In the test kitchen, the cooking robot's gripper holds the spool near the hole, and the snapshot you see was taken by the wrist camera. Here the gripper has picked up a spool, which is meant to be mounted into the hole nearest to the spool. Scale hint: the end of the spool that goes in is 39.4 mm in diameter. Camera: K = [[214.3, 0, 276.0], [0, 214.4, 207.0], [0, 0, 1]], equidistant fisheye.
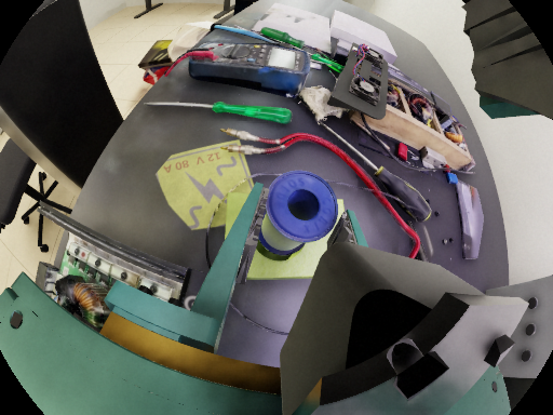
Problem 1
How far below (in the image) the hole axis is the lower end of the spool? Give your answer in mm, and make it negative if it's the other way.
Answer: -2.3
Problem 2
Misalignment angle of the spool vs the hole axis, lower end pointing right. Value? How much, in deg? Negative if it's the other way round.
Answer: 1
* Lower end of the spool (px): (282, 229)
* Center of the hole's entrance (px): (279, 232)
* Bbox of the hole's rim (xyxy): [250, 206, 306, 261]
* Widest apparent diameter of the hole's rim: 57 px
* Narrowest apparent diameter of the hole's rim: 54 px
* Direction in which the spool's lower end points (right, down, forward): [-0.18, 0.33, 0.93]
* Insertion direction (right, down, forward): [-0.19, 0.35, 0.91]
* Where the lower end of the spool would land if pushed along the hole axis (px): (282, 229)
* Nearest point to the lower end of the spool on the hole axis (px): (279, 232)
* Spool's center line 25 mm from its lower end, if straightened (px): (291, 219)
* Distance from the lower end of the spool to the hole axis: 3.3 mm
